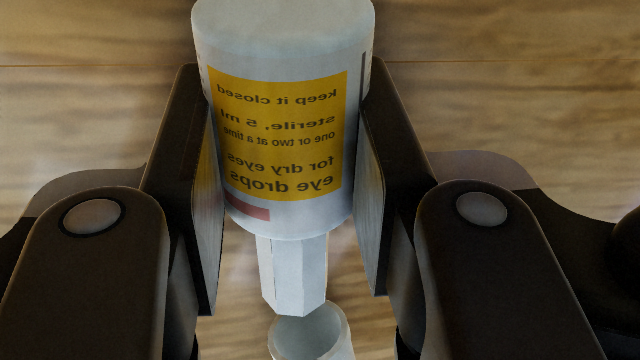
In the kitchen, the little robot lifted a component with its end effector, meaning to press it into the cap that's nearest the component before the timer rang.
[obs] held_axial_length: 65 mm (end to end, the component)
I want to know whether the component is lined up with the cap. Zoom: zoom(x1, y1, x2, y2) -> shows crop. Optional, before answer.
zoom(110, 20, 450, 360)
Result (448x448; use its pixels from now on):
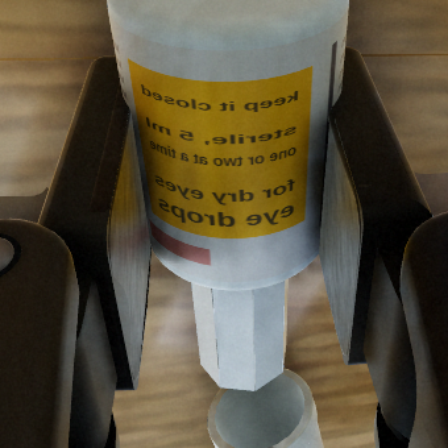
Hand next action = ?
Tilt the component's back end 11 deg left and 9 deg to the far side, pivoting on its leading end. Shift the component 0.9 mm left and 2.8 mm to the near side. Then push it straight in.
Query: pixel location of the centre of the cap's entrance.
(259, 408)
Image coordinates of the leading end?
(244, 354)
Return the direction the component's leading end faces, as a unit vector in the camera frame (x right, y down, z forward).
[-0.01, 0.76, 0.65]
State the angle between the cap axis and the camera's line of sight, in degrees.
39 deg
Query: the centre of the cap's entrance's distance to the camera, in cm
11.7 cm
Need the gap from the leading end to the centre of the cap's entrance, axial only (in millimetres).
11.3 mm
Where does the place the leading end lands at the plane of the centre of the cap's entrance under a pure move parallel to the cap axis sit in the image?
(259, 395)
